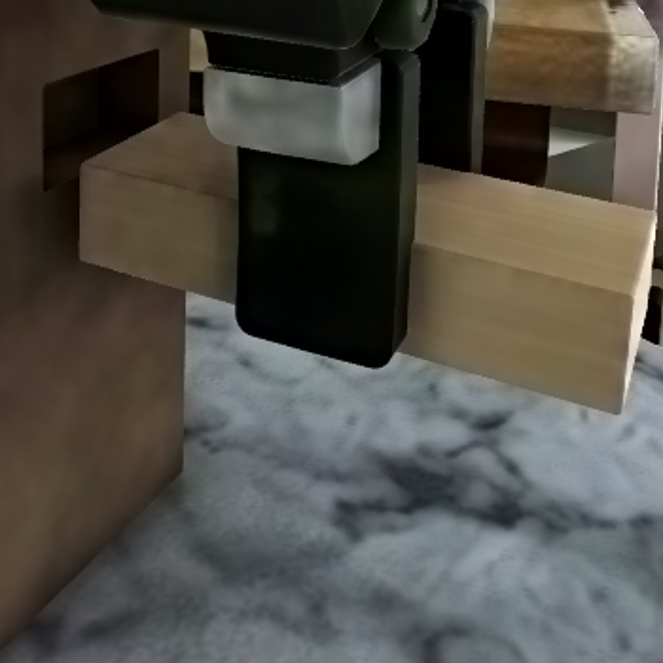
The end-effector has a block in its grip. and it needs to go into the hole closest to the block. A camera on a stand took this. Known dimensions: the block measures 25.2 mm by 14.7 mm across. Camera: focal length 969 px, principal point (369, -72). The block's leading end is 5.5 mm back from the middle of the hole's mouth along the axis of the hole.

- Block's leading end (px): (131, 180)
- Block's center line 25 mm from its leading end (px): (278, 216)
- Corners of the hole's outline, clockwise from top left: (42, 84), (159, 47), (158, 140), (42, 192)
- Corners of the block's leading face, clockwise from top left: (78, 162), (179, 109), (177, 195), (76, 261)
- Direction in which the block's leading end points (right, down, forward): [-0.92, -0.11, 0.37]
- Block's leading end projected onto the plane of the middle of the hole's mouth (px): (103, 173)
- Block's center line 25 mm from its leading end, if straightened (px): (273, 214)
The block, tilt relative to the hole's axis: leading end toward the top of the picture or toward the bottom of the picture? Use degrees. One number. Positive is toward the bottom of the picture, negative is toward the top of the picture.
-0.4
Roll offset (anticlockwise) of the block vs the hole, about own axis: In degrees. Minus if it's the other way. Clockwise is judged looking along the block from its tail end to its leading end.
+1.4
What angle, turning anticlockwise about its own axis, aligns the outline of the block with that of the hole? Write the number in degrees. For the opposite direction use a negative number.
-1.4
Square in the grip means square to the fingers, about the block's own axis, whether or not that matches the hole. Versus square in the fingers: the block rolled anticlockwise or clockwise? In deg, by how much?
1.0° anticlockwise
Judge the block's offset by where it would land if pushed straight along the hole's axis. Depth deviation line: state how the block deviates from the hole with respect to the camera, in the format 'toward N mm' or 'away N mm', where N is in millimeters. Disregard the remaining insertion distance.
away 3.5 mm
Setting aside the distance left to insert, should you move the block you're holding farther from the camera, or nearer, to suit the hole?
Nearer
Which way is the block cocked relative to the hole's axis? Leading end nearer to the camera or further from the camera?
Nearer
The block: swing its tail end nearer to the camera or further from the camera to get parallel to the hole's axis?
Nearer
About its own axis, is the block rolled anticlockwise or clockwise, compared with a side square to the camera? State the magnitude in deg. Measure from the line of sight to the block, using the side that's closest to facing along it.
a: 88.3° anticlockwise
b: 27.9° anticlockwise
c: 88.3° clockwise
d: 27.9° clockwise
b
